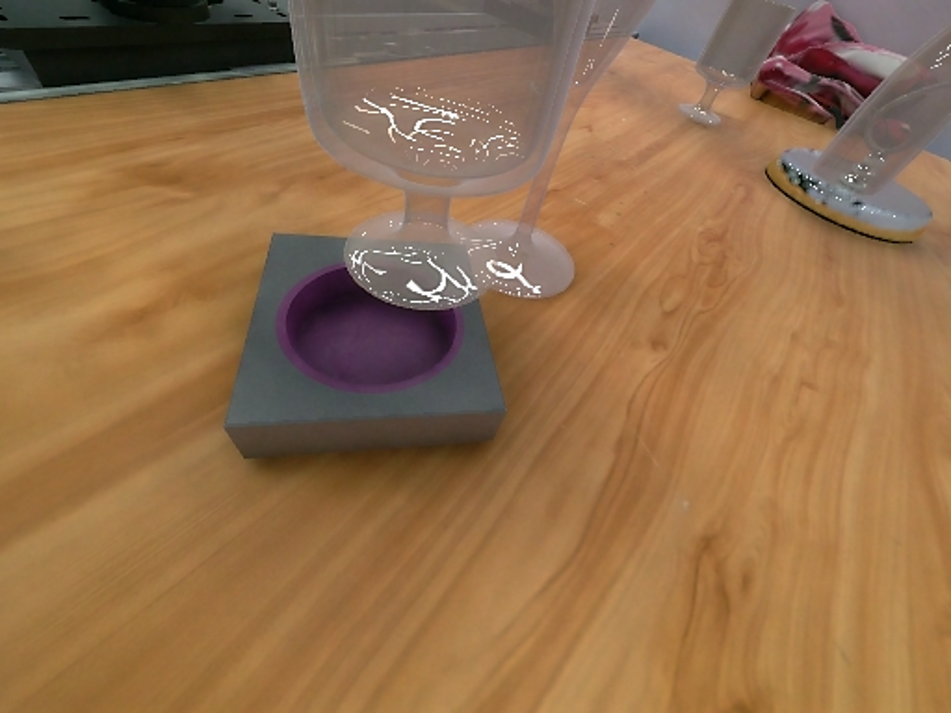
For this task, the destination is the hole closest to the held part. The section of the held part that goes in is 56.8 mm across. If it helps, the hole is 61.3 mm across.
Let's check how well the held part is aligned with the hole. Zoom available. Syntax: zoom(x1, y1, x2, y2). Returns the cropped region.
zoom(130, 0, 680, 550)
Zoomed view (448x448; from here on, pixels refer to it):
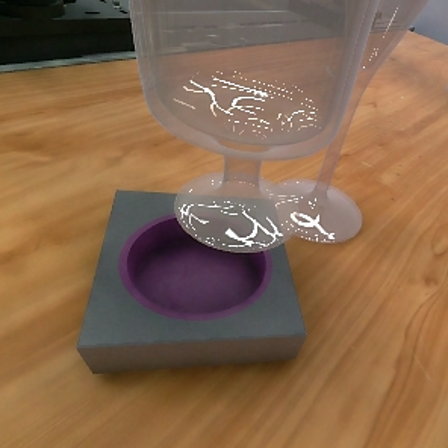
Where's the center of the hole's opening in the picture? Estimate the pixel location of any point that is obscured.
(200, 258)
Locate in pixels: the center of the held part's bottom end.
(238, 212)
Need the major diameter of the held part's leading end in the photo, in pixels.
123 px
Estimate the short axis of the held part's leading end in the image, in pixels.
75 px
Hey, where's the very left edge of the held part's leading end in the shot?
(175, 206)
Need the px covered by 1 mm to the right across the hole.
2.2
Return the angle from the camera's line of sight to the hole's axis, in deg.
44°
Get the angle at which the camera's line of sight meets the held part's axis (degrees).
53°
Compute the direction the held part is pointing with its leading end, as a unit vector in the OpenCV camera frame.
[-0.17, 0.63, 0.76]
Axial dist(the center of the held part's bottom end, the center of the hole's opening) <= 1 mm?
no
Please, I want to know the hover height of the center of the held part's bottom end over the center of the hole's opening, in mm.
15.1 mm
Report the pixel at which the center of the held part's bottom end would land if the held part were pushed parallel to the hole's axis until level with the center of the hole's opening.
(236, 236)
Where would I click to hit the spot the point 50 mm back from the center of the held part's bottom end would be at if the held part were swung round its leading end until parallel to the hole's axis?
(251, 94)
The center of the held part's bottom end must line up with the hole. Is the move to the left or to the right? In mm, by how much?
left, 16.6 mm
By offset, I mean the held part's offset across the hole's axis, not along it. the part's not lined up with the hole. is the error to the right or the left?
to the right
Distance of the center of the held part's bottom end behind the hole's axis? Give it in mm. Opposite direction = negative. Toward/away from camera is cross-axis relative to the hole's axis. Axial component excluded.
+17.1
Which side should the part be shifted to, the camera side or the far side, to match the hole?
The camera side, 17.1 mm.
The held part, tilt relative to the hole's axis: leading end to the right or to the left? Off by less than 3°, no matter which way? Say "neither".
neither
